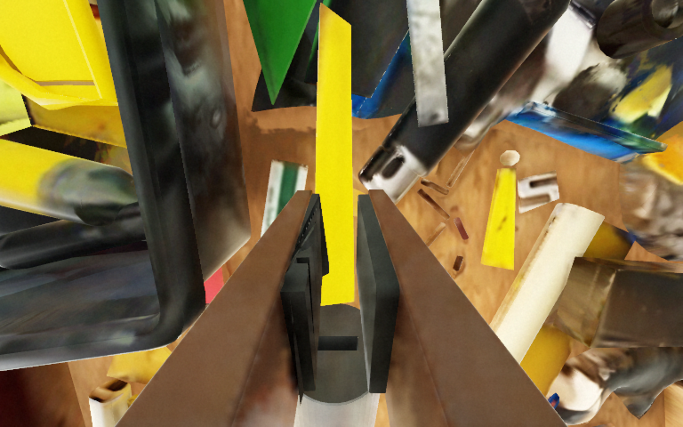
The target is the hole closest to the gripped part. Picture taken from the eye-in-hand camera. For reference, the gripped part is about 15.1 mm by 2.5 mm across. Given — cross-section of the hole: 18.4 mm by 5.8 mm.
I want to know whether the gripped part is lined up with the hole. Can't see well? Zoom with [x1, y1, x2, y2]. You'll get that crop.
[220, 130, 490, 400]
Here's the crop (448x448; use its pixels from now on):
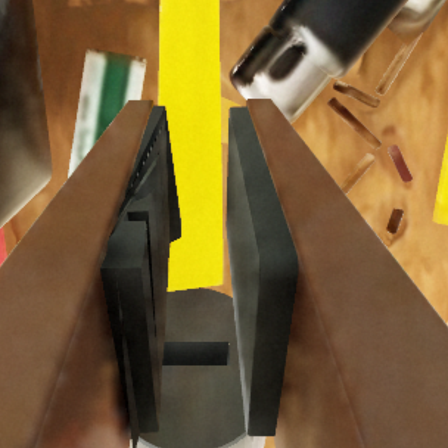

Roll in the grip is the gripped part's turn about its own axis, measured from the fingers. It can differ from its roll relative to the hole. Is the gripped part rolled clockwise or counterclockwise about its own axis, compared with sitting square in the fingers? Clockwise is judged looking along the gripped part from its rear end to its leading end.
counterclockwise

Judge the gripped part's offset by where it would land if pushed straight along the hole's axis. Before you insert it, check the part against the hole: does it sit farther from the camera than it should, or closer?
Farther

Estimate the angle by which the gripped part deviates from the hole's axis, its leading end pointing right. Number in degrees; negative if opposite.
0

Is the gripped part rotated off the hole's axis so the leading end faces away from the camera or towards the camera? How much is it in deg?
1° towards

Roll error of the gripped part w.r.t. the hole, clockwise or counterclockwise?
counterclockwise

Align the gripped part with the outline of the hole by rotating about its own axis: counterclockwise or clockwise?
clockwise

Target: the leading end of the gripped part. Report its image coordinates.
[189, 284]

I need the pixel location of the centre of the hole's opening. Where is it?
[190, 353]

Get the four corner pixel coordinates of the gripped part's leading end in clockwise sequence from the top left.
[155, 284], [220, 276], [222, 284], [155, 293]

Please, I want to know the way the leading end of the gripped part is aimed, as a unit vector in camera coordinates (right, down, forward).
[-0.02, 0.90, 0.43]

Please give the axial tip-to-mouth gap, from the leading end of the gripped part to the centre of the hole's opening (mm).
17.7

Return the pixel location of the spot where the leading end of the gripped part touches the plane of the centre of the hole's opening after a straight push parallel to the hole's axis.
[189, 336]

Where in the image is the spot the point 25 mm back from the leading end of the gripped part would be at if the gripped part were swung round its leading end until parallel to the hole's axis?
[189, 192]
